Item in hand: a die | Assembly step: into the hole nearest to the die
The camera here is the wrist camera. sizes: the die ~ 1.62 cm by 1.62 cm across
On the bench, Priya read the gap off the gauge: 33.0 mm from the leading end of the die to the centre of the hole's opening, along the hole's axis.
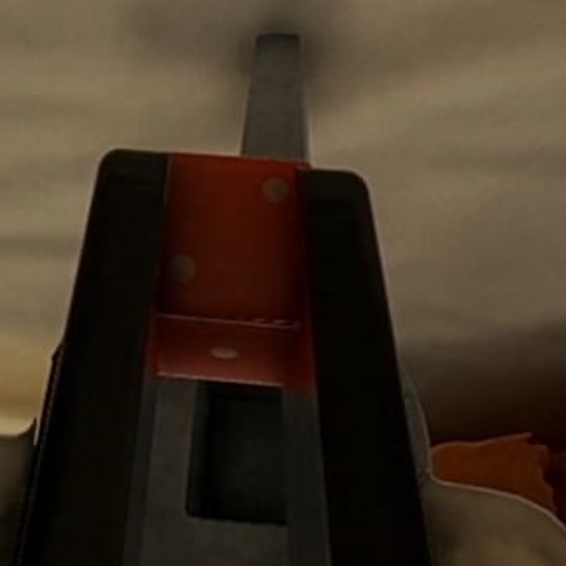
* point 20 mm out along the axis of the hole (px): (237, 364)
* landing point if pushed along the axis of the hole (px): (263, 439)
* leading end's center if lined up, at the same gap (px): (219, 303)
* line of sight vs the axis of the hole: 22.7 deg
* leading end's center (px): (225, 302)
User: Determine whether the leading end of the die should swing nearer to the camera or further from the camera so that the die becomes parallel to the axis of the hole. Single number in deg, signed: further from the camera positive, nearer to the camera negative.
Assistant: -8.6
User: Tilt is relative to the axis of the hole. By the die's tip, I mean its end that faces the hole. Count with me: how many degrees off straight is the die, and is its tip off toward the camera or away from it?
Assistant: 8.6 degrees, away from the camera.
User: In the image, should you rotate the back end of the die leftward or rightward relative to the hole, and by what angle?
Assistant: Leftward, 8.2°
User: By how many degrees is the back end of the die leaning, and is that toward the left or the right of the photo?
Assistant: 8.2°, toward the right.
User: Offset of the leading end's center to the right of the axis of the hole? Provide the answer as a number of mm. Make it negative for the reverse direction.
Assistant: 0.6
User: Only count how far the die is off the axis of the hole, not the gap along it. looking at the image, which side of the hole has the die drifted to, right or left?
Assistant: right
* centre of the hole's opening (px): (259, 441)
